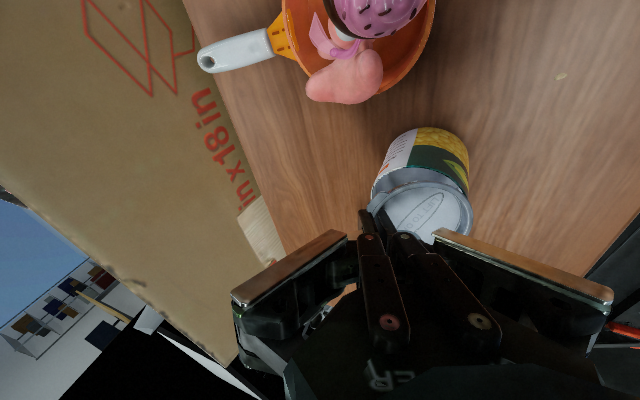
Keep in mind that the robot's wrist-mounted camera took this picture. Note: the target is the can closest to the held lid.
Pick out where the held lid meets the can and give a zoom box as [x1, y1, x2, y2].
[330, 100, 540, 310]
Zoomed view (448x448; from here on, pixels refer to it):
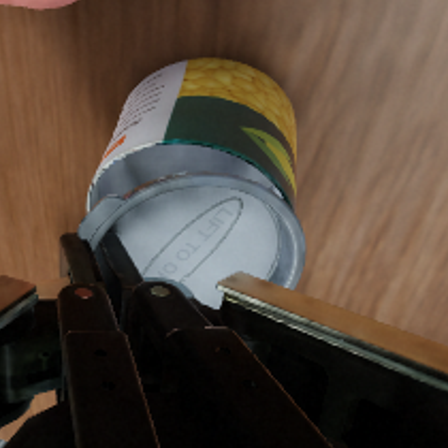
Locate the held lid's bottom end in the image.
[181, 254]
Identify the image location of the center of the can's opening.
[183, 222]
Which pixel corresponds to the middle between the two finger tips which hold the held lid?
[86, 262]
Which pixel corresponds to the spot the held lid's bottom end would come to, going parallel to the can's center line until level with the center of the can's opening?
[186, 229]
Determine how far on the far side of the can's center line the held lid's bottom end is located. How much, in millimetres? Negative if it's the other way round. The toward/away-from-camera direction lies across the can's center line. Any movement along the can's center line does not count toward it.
3
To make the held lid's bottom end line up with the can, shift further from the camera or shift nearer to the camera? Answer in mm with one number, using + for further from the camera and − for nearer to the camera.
-3
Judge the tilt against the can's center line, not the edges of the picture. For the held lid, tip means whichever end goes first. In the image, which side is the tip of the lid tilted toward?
Left
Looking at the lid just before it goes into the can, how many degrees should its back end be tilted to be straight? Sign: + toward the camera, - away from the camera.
-13°
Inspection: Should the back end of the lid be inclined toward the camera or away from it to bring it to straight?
The back end should be inclined 13° away from the camera.
